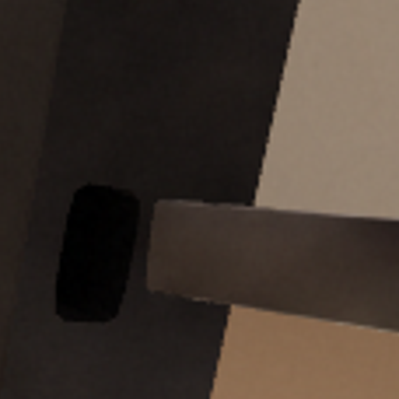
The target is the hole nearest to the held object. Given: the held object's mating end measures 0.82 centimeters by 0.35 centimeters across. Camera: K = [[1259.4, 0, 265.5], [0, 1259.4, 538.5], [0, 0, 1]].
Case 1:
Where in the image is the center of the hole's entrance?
(97, 255)
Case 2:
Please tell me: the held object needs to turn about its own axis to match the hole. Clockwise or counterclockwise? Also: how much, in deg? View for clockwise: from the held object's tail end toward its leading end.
2 degrees counterclockwise
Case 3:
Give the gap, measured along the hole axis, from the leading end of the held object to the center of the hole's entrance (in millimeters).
9.0
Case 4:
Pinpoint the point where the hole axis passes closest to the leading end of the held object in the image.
(155, 280)
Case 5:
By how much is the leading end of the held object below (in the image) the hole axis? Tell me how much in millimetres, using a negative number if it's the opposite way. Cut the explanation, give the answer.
-2.9
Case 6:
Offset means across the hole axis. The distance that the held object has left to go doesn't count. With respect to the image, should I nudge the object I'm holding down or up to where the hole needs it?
down
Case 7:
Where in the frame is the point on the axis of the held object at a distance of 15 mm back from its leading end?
(289, 263)
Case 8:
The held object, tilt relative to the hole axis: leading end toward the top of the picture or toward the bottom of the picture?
down
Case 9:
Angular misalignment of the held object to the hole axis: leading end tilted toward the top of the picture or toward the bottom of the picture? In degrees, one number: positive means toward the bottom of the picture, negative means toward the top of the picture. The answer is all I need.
10
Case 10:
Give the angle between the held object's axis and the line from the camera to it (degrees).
45
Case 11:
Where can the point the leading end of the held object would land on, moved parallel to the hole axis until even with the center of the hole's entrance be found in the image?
(100, 223)
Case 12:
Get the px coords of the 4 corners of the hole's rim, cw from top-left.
(73, 180), (144, 192), (118, 324), (49, 320)
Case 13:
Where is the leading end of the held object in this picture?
(159, 246)
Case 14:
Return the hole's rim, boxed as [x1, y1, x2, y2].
[49, 180, 144, 324]
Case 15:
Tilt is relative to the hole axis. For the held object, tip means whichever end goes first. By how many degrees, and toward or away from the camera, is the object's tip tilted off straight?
3 degrees, toward the camera.
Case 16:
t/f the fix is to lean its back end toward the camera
true
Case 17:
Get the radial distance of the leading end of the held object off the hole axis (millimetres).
3.0
